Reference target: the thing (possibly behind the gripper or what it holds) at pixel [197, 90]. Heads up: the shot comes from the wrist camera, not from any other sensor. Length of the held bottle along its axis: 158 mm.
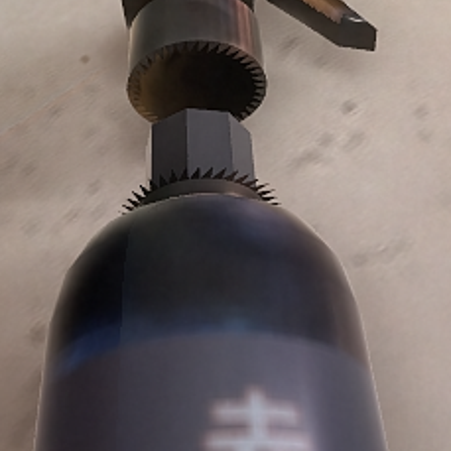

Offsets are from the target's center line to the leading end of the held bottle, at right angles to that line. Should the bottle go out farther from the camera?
Yes
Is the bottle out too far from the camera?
No
